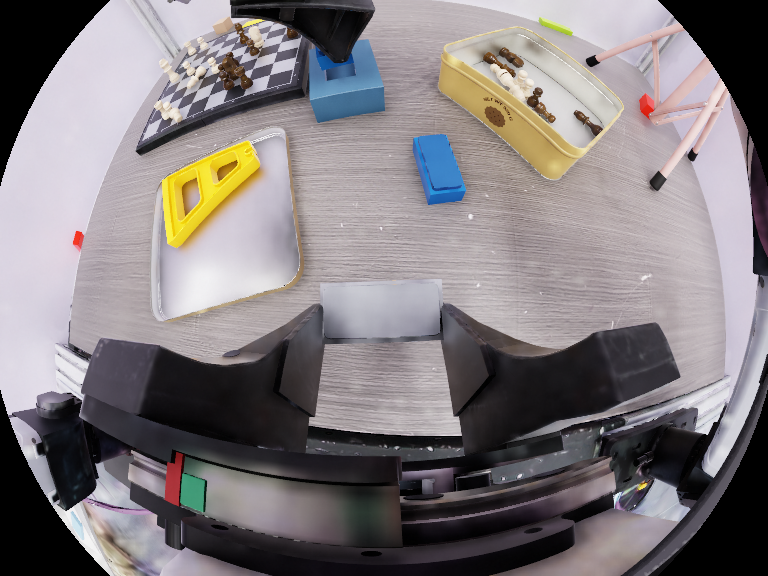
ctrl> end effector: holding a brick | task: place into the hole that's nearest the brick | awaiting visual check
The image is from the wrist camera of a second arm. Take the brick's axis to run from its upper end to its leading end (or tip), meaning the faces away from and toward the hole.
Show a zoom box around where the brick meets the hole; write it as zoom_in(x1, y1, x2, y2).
zoom_in(280, 20, 390, 130)
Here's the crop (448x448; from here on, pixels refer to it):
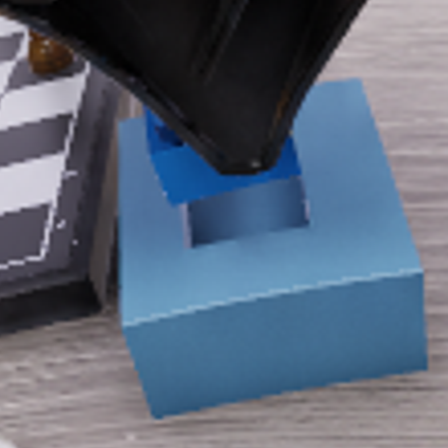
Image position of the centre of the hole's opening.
x=239, y=175
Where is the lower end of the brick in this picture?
x=222, y=114
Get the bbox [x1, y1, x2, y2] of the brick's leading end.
[153, 36, 302, 207]
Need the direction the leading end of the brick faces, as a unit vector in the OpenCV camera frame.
[0.07, -0.02, 1.00]
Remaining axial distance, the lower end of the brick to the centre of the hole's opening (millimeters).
29.2 mm
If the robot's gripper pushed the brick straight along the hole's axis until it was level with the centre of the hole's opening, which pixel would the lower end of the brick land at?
x=239, y=198
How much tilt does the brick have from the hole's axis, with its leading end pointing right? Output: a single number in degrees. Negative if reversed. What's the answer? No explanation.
4
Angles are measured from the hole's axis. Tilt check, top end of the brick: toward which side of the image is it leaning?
Left
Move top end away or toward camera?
away
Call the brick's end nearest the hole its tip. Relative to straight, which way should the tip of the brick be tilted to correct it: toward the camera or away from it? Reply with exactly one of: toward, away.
toward
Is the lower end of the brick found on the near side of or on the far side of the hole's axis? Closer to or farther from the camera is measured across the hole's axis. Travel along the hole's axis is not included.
Near side
